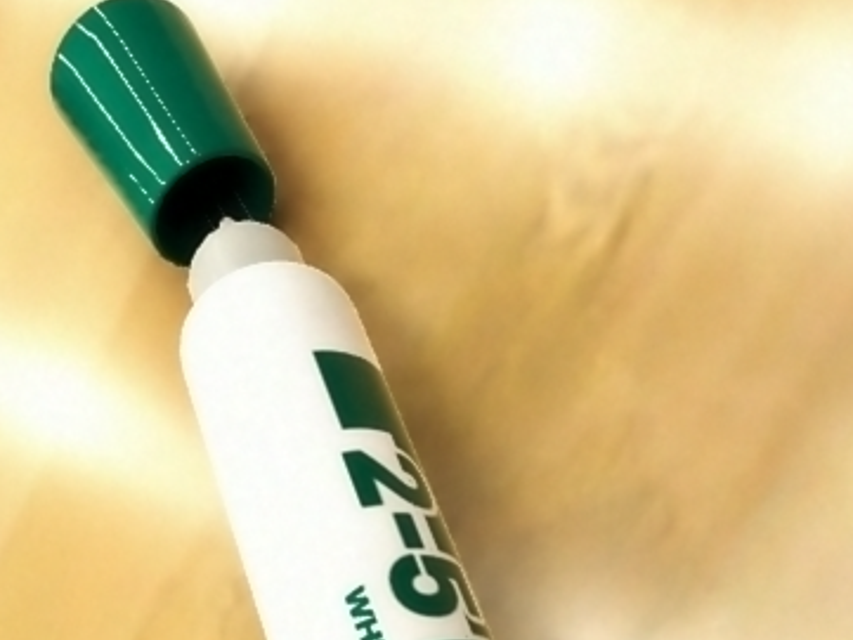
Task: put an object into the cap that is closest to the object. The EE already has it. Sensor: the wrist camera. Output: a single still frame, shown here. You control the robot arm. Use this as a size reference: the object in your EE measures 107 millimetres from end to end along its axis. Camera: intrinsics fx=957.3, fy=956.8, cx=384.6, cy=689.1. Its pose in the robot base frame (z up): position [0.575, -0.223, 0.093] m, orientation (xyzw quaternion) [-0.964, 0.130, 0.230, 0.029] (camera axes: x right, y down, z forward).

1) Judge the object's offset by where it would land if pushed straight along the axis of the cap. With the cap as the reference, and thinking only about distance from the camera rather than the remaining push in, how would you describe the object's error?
Closer to the camera than the target
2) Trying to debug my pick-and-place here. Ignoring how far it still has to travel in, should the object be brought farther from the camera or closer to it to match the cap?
Farther
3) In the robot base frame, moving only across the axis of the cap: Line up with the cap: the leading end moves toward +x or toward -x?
-x
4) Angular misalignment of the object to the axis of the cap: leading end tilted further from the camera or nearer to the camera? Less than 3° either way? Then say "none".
Further
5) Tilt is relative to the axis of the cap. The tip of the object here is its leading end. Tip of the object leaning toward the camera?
No
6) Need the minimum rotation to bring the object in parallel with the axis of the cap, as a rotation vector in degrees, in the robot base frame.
[11, 4, 6]
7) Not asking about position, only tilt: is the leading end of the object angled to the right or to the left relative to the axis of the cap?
Right
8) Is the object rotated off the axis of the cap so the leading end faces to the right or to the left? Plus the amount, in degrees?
Right, 9°
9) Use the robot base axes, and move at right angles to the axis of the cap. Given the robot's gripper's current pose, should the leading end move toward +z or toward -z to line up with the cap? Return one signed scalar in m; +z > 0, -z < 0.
-0.0025
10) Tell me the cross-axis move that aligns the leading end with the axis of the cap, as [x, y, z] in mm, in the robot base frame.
[-1.2, -0.4, -2.5]
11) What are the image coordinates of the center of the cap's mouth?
(215, 213)
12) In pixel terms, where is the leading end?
(226, 221)
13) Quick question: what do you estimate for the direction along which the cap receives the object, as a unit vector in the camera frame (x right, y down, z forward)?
[-0.49, -0.83, 0.25]
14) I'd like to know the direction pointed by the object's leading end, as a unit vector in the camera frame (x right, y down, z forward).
[-0.31, -0.87, 0.37]
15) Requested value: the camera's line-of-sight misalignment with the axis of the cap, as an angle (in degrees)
49°
